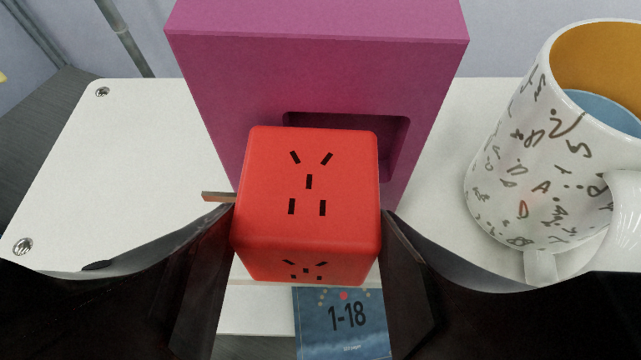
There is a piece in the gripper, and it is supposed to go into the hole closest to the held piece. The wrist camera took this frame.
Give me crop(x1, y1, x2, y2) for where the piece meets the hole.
crop(160, 50, 450, 340)
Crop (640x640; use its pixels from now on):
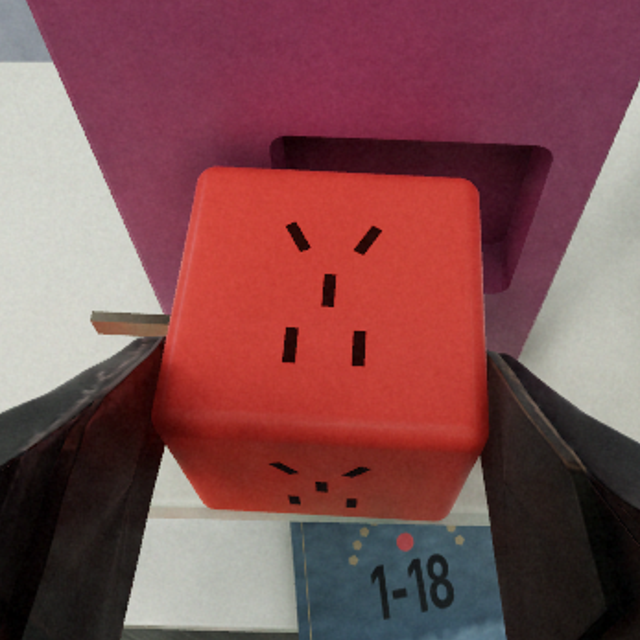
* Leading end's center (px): (339, 241)
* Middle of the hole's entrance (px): (403, 225)
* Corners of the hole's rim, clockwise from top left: (267, 134), (558, 145), (507, 294), (288, 284)
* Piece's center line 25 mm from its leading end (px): (332, 331)
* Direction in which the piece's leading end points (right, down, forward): [0.05, -0.86, 0.50]
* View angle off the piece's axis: 56°
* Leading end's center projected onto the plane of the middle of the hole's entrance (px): (340, 227)

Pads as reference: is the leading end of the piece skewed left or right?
Right

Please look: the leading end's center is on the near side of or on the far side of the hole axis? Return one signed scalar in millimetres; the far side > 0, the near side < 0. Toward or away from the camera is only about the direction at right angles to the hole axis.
2

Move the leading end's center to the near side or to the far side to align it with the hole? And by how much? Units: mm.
2 mm to the near side

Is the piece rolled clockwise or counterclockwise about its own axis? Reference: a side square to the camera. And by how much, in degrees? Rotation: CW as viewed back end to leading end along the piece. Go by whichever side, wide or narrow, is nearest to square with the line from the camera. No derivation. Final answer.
2° counterclockwise

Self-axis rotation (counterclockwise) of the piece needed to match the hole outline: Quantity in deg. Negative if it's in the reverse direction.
1
